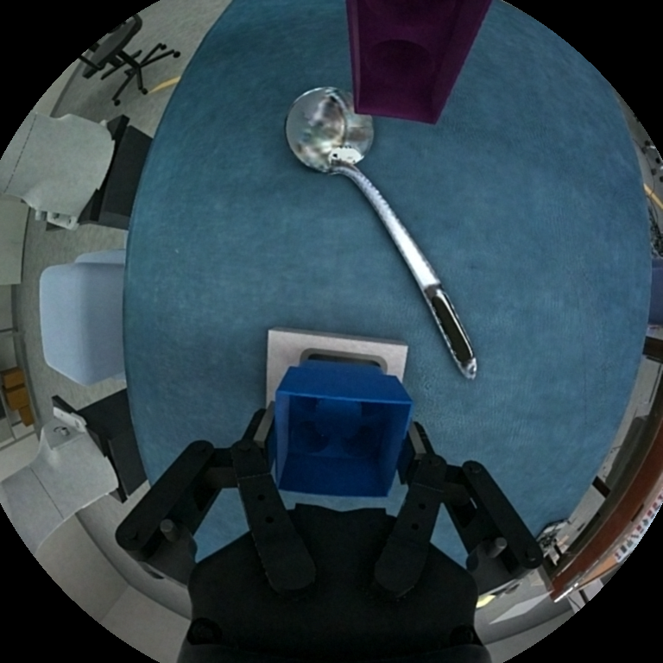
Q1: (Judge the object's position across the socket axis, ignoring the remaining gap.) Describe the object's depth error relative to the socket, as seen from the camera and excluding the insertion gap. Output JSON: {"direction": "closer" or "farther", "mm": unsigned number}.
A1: {"direction": "closer", "mm": 5.3}
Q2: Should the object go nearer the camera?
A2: No
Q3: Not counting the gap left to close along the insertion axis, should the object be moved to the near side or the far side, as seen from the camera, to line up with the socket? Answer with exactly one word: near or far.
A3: far
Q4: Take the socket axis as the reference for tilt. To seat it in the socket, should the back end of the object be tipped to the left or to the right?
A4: left
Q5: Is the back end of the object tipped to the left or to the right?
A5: right
